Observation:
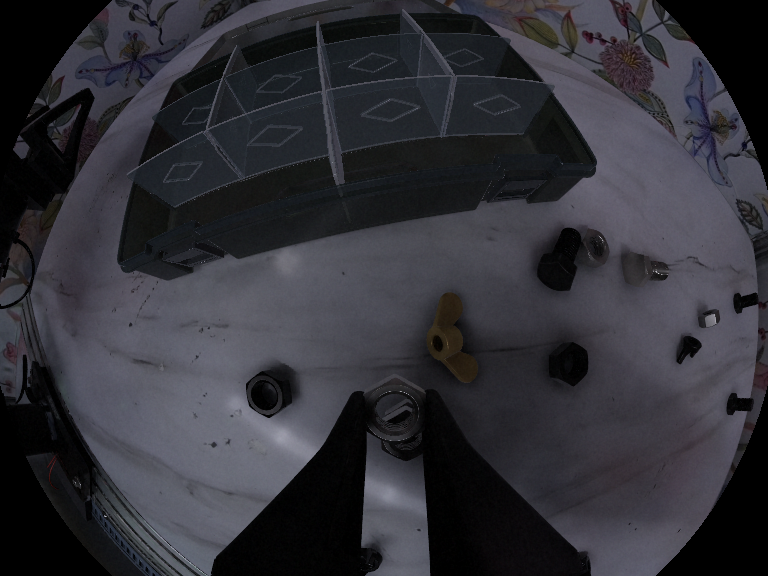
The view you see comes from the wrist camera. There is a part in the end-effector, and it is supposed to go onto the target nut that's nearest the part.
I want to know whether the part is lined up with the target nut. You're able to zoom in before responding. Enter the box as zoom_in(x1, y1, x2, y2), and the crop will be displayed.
zoom_in(270, 310, 480, 520)
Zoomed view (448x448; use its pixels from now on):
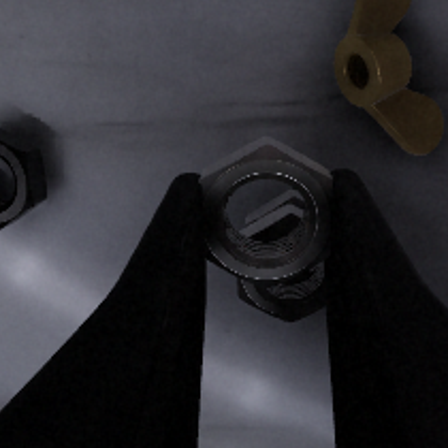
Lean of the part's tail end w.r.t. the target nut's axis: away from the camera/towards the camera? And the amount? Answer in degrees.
away, 3°
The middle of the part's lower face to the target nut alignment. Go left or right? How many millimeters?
right, 3.7 mm
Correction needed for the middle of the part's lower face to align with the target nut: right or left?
right
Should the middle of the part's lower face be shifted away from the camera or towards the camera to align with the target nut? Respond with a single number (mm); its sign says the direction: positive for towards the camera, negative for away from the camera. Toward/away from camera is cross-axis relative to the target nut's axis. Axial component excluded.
-19.5
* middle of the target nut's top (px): x=290, y=271
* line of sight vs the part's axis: 15°
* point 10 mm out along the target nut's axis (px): x=292, y=287
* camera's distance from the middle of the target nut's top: 13.2 cm
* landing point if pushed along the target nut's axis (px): x=265, y=188
